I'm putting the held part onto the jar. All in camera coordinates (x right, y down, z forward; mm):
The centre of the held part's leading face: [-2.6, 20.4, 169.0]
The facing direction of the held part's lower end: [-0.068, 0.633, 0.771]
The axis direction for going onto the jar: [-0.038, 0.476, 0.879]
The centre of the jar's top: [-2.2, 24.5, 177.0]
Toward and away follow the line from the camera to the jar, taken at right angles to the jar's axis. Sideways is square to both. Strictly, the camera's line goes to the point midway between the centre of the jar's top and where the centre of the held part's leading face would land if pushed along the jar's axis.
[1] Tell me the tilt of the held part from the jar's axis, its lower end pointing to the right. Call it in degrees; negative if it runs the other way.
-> -1

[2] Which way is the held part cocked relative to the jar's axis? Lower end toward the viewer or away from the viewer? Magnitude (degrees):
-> Toward, 11°

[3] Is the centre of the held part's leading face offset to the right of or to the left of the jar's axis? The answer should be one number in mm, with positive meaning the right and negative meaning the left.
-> -0.7
